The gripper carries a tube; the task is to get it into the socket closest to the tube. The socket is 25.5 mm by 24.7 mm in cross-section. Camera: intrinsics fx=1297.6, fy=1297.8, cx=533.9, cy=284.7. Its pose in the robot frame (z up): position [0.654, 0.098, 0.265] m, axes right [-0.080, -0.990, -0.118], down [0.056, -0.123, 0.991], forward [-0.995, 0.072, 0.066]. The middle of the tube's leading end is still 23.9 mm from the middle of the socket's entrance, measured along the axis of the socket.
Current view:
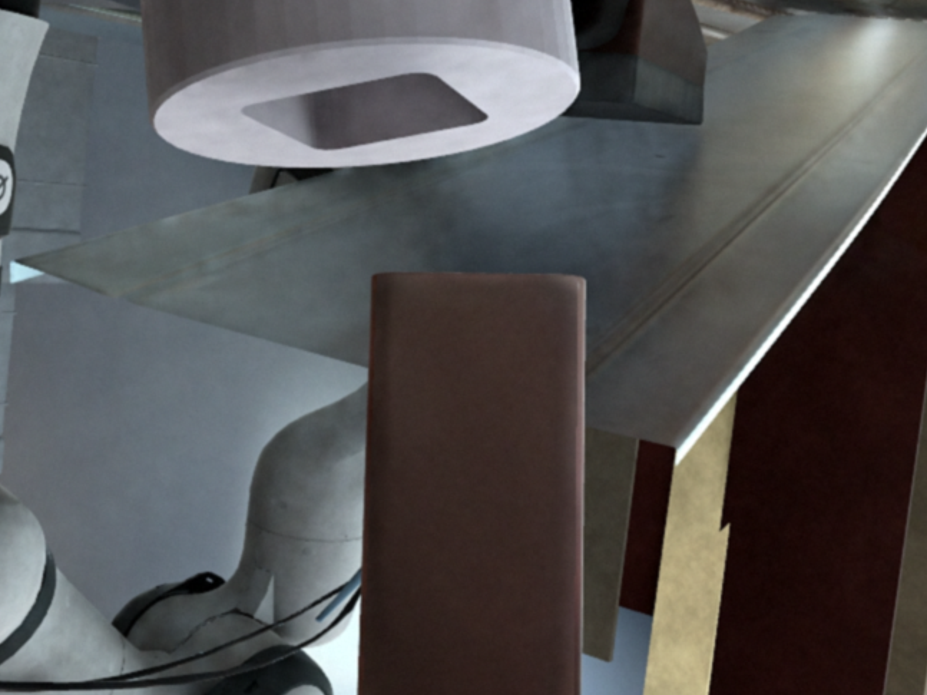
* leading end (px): (482,289)
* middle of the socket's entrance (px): (370,114)
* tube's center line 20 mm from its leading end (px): (478,458)
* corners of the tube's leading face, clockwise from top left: (367,271), (586,274), (579,305), (393,302)
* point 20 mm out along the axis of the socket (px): (385,272)
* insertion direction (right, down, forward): [-0.11, -0.98, 0.14]
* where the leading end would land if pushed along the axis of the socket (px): (460,96)
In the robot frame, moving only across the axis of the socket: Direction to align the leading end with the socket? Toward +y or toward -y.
+y
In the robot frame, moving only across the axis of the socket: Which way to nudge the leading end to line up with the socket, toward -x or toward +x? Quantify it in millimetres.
2.4 mm -x
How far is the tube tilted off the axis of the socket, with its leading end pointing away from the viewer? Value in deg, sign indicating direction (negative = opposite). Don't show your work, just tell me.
0
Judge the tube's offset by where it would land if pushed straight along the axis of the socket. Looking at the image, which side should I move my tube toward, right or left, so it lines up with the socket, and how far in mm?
Left, 11.3 mm
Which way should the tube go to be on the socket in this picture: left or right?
left
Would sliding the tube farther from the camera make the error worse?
No
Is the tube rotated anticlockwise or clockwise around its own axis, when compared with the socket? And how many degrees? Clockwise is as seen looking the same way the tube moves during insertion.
15 deg clockwise
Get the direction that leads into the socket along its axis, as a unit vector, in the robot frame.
[-0.18, 0.24, -0.95]
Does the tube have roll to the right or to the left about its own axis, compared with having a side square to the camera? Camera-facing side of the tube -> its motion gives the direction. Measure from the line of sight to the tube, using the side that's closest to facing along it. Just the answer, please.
left
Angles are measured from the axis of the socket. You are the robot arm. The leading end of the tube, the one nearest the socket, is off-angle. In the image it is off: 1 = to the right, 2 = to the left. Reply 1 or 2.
1
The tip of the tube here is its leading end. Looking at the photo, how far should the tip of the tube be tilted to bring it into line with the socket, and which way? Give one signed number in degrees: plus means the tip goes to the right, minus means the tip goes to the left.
-7°
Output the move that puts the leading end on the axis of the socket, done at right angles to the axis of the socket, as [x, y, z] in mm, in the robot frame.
[-2.4, 11.4, 3.4]
